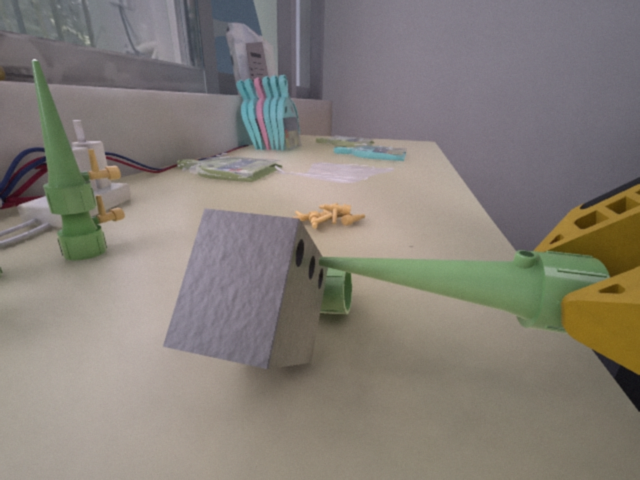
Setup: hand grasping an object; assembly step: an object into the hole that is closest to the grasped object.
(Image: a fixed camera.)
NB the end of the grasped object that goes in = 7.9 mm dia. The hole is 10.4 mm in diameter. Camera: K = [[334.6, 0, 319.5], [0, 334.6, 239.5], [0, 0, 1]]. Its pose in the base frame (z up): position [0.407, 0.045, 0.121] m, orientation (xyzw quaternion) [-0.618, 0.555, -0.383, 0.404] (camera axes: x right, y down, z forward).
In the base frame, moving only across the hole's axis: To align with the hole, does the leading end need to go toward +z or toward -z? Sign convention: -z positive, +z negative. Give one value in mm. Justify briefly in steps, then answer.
Move toward the bottom of the picture ≈ 3.3 mm, along [-0.45, 0.07, -0.89]
Move away from the viewer ≈ -3.2 mm, along [0.88, -0.14, -0.46]
z: 3.3 × -0.89 + -3.2 × -0.46 = -1.5 mm
=> +1.5

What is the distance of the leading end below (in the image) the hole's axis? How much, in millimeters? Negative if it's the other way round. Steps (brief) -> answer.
Leading end at [317, 260], hole at [311, 267]
Gap along the axis ≈ 1.4 mm
Pushed straight in, it lands at [314, 260]
Its miss has a component of 7.6 px toward the top of the picture
Scale that way ≈ 2.3 px/mm
Offset = 7.6 / 2.3 = 3.3 mm
=> -3.3

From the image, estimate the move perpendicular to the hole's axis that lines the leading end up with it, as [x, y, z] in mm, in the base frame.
[-4.3, 0.7, -1.5]

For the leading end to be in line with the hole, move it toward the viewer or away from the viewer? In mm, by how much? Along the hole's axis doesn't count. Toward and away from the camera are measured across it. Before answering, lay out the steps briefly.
Leading end at [317, 260], hole at [311, 267]
Gap along the axis ≈ 1.4 mm
Pushed straight in, it lands at [314, 260]
Its miss has a component of 1.7 px away from the viewer
Scale that way ≈ 0.52 px/mm
Offset = 1.7 / 0.52 = 3.3 mm
=> toward, 3.3 mm

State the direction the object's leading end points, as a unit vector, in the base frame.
[0.16, 0.99, 0.00]

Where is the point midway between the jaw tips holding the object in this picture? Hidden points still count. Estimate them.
[543, 287]

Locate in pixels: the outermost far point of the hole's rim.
[314, 267]

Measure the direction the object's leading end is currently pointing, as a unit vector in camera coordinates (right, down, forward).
[-0.97, -0.12, 0.22]
